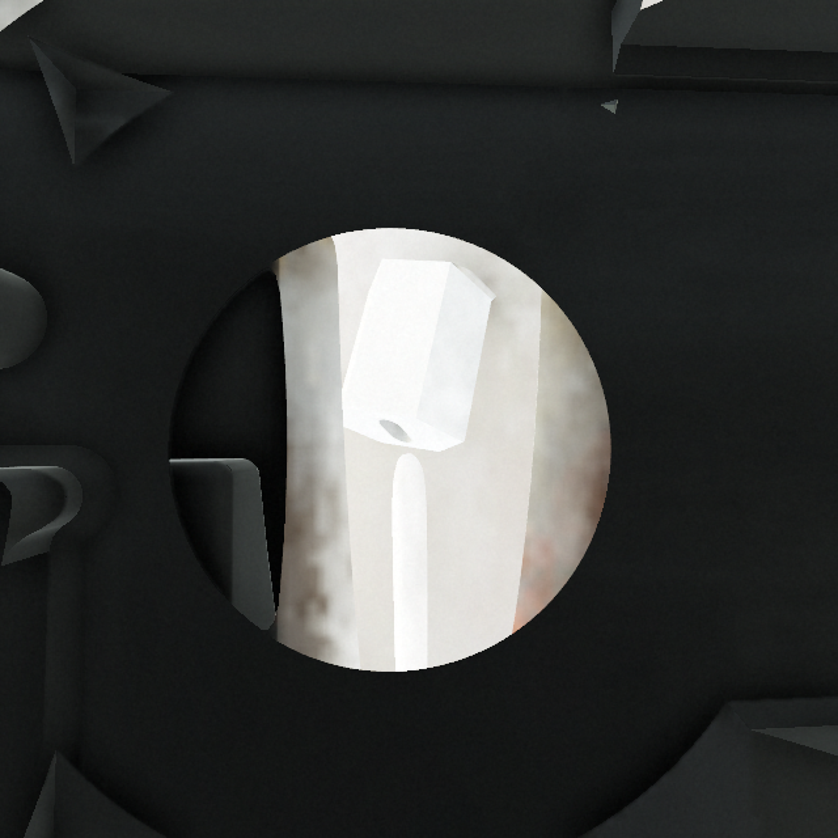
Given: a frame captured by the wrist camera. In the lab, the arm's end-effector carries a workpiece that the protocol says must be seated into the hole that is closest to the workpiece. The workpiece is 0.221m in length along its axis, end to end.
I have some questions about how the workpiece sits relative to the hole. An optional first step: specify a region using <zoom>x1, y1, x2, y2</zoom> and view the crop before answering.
<zoom>140, 270, 570, 700</zoom>
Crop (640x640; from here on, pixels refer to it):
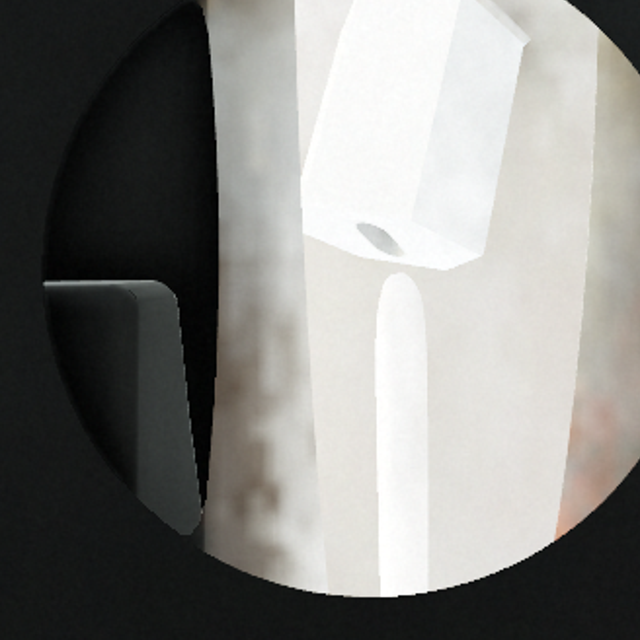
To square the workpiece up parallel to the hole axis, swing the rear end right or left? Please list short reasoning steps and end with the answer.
Leading end at (402, 274)
30 mm back along its center line: (404, 466)
If it were straight, that would be at (360, 462)
The difference has a component of 43.6 px right
At about 6.53 px/mm, that's 43.6 / 6.53 = 6.7 mm
Its rear end leans asin(6.7 / 30) = 13° that way, so its leading end points left
=> left
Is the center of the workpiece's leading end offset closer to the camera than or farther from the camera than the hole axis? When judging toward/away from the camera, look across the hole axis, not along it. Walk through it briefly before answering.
Leading end at (402, 274), hole at (381, 240)
Gap along the axis ≈ 7.5 mm
Pushed straight in, it lands at (411, 231)
Its miss has a component of 15.6 px closer to the camera
Scale that way ≈ 1.36 px/mm
Offset = 15.6 / 1.36 = 11.5 mm
=> closer
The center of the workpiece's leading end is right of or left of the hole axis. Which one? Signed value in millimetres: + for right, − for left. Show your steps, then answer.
Leading end at (402, 274), hole at (381, 240)
Gap along the axis ≈ 7.5 mm
Pushed straight in, it lands at (411, 231)
Its miss has a component of 27.3 px right
Scale that way ≈ 5.69 px/mm
Offset = 27.3 / 5.69 = 4.8 mm
=> 4.8
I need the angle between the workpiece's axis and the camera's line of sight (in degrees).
79°
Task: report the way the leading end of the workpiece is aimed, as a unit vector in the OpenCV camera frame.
[-0.02, -0.96, 0.27]
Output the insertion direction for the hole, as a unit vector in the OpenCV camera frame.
[0.21, -0.94, 0.27]
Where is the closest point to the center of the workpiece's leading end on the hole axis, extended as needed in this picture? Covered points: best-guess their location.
(372, 280)
